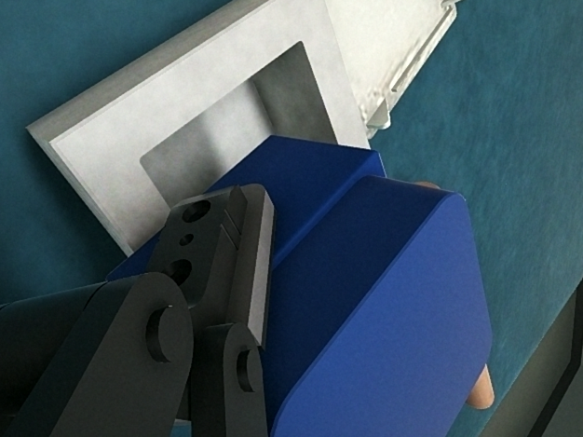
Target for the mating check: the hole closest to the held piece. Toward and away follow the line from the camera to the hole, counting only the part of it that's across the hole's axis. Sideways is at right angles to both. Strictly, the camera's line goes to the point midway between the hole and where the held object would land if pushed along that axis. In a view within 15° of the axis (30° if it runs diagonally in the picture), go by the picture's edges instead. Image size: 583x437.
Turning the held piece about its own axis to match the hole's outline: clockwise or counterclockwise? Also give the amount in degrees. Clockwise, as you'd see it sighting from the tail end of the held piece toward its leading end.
0°
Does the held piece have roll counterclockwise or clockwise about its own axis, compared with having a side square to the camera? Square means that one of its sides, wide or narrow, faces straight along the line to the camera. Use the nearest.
clockwise
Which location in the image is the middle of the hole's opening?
[270, 180]
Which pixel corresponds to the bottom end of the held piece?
[243, 272]
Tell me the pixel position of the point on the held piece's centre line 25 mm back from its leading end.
[299, 307]
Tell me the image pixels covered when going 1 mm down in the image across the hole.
3.1
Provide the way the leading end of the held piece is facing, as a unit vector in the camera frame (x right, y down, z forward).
[-0.57, -0.16, 0.81]
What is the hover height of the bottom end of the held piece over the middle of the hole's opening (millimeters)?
2
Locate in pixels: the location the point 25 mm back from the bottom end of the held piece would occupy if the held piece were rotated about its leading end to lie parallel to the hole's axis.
[298, 308]
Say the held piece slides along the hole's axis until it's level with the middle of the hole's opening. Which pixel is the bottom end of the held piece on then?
[240, 270]
